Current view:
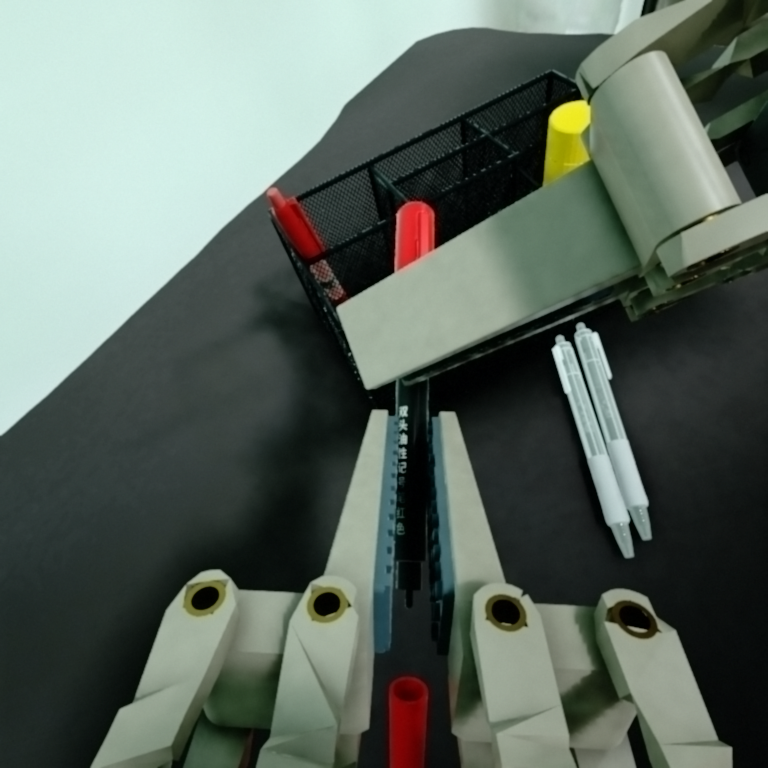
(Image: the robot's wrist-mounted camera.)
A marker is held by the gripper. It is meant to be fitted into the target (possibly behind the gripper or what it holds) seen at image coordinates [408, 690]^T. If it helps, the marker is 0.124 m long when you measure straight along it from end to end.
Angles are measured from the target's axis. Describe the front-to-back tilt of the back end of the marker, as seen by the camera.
Leaning away from the camera

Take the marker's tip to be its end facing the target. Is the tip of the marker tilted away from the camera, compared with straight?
No

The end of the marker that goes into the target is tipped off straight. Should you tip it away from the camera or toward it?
away

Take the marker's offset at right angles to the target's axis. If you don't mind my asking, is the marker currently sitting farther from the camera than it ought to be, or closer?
farther
